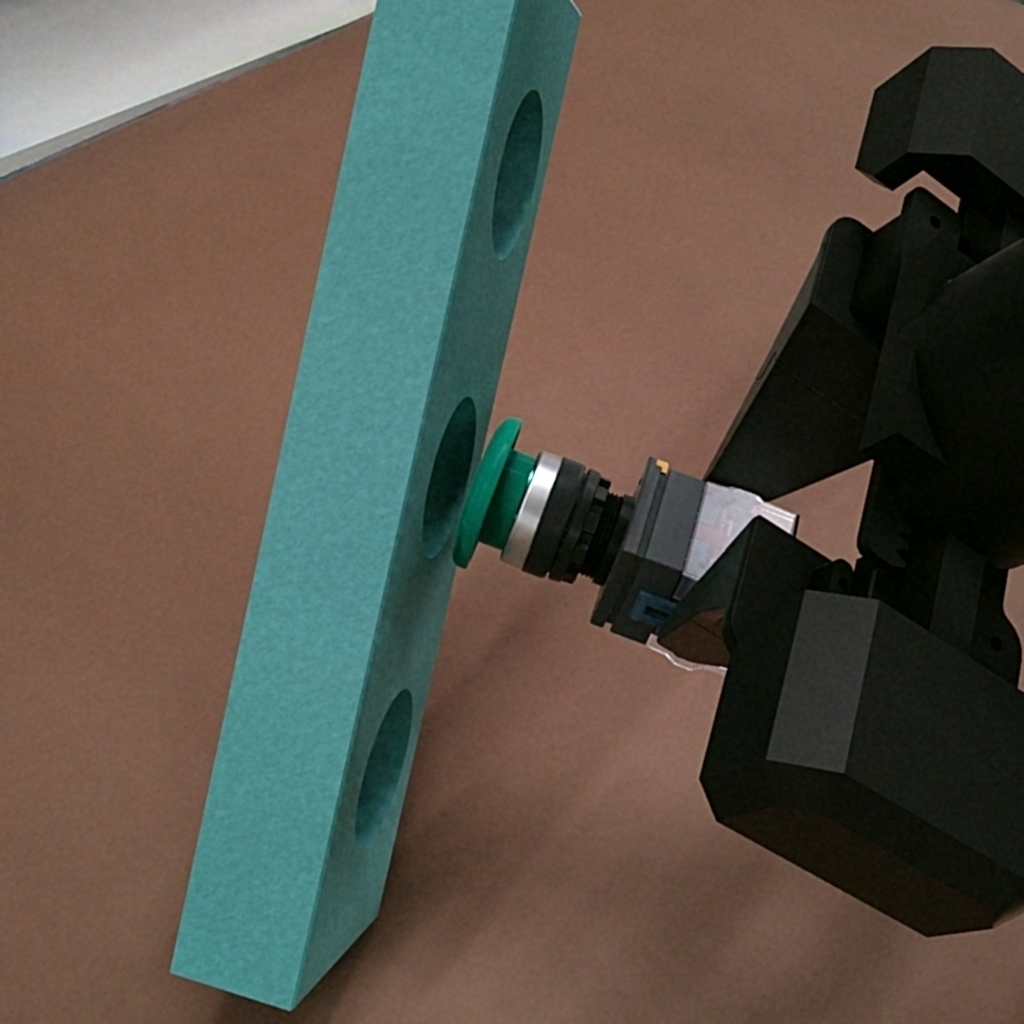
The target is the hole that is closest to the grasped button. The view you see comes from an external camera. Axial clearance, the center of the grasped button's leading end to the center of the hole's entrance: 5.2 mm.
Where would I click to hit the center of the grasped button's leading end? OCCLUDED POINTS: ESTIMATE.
[470, 486]

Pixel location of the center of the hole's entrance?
[450, 477]

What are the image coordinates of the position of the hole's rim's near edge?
[431, 473]

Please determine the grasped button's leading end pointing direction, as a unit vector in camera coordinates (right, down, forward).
[-0.94, -0.35, 0.01]

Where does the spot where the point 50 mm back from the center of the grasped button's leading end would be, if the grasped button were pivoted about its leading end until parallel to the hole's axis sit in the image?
[669, 536]

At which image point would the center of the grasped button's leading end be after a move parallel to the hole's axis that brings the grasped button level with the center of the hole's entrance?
[450, 481]

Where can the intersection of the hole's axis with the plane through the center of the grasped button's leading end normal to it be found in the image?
[470, 482]

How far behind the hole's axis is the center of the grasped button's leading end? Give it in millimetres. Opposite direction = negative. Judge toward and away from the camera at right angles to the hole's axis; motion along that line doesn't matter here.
1.4

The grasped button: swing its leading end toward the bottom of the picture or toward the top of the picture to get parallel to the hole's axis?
down

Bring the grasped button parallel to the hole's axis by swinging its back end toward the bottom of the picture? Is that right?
no

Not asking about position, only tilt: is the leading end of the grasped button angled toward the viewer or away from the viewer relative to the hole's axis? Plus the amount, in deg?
toward, 10°

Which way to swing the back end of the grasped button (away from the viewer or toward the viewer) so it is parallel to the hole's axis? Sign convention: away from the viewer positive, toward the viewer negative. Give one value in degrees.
-10

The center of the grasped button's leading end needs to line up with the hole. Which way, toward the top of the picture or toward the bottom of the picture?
up

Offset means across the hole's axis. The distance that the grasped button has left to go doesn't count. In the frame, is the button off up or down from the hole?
down

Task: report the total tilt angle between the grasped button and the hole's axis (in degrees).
12°
